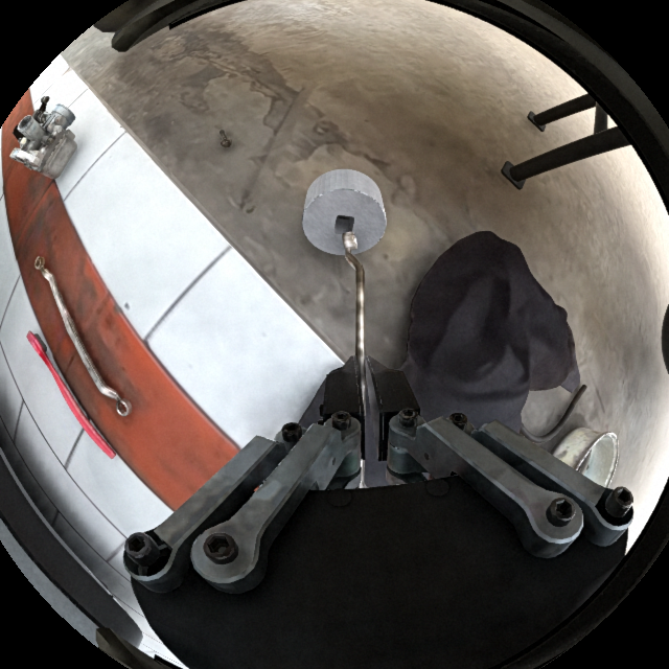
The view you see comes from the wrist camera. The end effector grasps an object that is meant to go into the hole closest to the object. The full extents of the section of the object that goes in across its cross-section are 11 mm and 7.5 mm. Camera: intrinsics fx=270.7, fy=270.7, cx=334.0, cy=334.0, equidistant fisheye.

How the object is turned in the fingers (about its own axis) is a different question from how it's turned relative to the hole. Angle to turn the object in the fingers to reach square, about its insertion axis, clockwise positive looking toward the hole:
+13°

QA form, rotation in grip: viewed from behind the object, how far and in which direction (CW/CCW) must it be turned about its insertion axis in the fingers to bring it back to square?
13° CW

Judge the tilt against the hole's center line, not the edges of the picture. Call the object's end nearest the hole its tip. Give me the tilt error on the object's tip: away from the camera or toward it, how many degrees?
Toward the camera, 16°

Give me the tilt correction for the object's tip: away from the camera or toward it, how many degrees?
Away from the camera, 16°

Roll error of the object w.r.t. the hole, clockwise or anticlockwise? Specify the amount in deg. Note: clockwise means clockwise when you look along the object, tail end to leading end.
Anticlockwise, 23°

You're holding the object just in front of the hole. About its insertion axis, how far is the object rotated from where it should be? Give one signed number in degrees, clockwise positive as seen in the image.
-23°

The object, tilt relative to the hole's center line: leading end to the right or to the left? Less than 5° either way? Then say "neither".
neither
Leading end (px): (349, 233)
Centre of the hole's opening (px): (344, 225)
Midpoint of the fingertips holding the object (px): (359, 359)
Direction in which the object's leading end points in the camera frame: [0.01, -0.97, 0.25]
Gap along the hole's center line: 8.7 mm
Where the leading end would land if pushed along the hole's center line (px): (348, 225)
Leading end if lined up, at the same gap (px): (344, 233)
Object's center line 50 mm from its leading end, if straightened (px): (350, 298)
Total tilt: 16°
